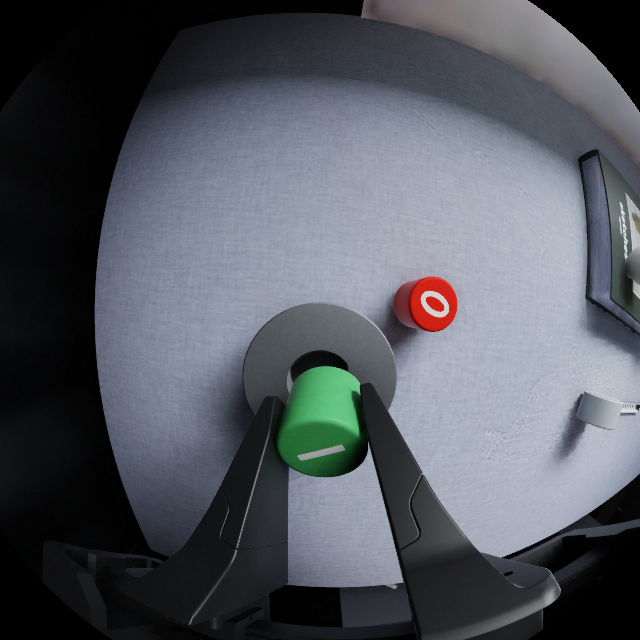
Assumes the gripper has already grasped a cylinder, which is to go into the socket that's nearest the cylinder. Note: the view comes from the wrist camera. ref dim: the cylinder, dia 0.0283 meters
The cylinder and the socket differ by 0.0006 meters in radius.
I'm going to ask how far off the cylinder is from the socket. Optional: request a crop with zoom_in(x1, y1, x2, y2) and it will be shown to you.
zoom_in(230, 280, 410, 460)
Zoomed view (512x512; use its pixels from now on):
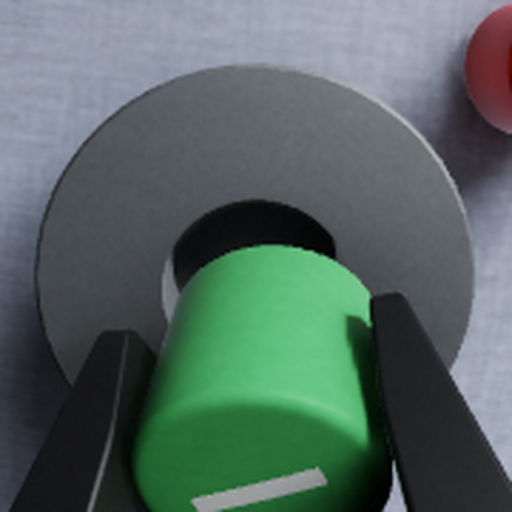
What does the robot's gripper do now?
Tilt the cylinder's rear end 7° right and 17° towards the camera, pivoting on its leading end. Move the cylinder 2.5 mm left and 0.9 mm towards the camera. Then guide it straight in.
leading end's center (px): [276, 330]
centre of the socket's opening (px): [256, 292]
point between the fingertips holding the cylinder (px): [243, 332]
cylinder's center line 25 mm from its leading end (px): [261, 463]
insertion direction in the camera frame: [-0.02, -0.06, 1.00]
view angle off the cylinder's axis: 37°
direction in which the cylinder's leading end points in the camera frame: [0.09, -0.35, 0.93]
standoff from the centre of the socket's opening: 15.9 mm
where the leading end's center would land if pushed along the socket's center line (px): [272, 296]
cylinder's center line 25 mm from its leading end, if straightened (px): [286, 409]
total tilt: 18°
